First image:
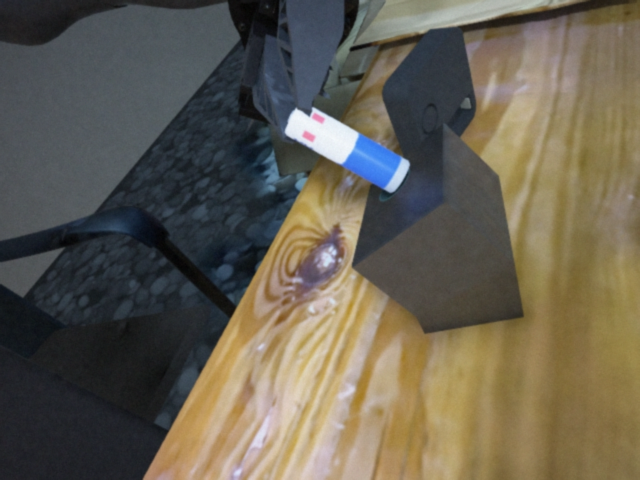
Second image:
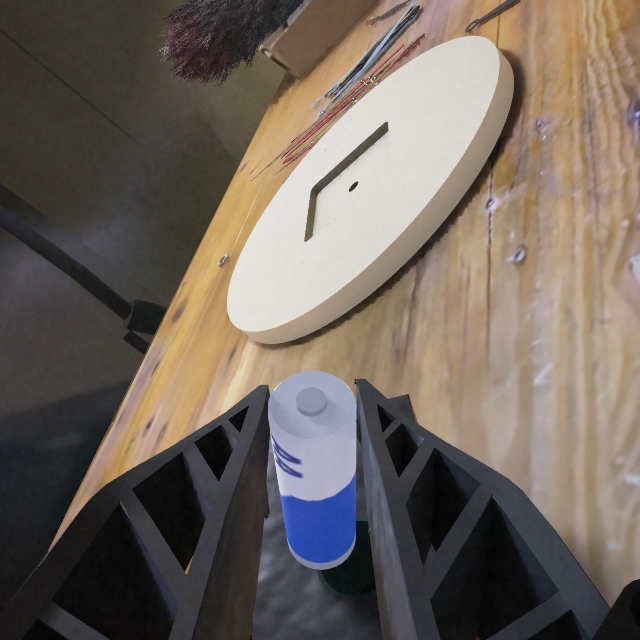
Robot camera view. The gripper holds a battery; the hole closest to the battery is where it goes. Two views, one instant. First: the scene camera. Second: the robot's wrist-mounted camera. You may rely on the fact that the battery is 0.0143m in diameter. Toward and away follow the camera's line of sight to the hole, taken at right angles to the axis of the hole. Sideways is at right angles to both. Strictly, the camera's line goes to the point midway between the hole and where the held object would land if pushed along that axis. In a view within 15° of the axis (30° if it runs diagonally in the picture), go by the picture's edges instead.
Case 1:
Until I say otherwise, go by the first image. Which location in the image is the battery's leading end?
(401, 178)

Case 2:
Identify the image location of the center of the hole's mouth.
(394, 184)

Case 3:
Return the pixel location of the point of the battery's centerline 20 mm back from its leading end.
(357, 153)

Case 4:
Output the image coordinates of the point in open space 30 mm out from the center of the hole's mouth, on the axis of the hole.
(340, 137)

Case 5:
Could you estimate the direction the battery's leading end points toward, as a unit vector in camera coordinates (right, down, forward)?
[0.88, 0.47, 0.09]

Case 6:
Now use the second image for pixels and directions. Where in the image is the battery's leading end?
(321, 538)

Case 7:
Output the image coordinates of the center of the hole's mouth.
(356, 556)

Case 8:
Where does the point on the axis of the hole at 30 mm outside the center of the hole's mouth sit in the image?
(315, 486)

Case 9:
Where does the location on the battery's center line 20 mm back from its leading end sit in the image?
(318, 492)

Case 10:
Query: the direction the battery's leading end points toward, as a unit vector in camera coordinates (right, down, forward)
[0.04, 0.67, 0.74]

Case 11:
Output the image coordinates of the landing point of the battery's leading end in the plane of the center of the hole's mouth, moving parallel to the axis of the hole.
(324, 542)

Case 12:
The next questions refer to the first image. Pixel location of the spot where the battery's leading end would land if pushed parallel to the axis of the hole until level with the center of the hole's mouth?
(404, 181)

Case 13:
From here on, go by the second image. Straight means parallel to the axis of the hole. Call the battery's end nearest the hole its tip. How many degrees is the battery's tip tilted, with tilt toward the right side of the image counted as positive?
-12°

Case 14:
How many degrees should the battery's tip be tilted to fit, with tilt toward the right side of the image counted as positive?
12°

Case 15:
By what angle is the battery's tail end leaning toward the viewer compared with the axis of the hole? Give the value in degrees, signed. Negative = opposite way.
8

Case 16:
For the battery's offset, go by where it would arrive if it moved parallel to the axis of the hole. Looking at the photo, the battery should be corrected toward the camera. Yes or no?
Yes

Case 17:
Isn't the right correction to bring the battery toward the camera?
Yes

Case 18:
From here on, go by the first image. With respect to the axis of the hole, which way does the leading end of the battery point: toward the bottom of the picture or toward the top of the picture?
Up

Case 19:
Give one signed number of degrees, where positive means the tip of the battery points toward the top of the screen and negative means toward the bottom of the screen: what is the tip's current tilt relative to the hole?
12
